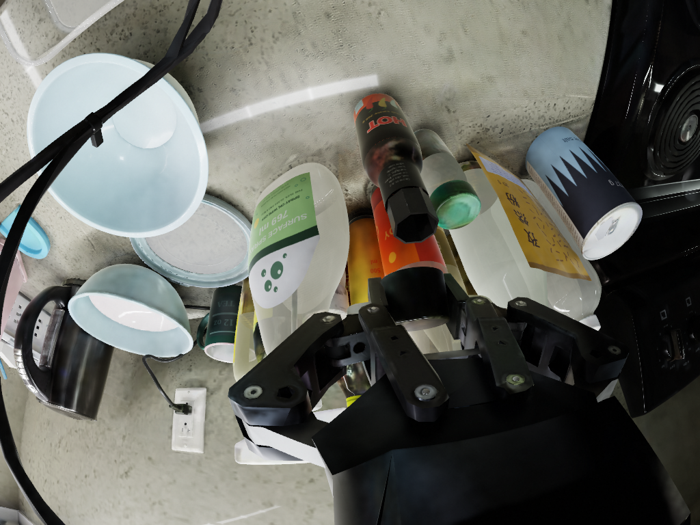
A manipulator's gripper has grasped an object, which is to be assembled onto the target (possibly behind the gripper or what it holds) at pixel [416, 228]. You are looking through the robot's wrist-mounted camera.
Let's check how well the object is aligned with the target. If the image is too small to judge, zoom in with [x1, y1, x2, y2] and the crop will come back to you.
[270, 170, 470, 370]
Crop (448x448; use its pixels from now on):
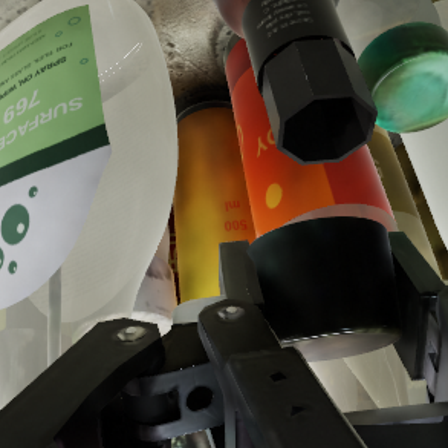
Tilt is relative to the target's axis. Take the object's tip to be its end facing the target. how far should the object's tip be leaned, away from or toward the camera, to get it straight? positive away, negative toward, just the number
+13°
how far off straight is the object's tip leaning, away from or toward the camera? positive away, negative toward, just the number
-13°
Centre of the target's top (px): [327, 130]
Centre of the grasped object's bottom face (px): [317, 243]
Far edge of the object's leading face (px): [326, 263]
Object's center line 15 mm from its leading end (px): [325, 304]
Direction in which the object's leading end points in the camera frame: [-0.06, -0.92, 0.39]
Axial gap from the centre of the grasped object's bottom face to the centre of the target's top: 34 mm
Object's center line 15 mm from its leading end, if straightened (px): [331, 298]
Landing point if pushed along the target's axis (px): [289, 139]
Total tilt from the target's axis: 14 degrees
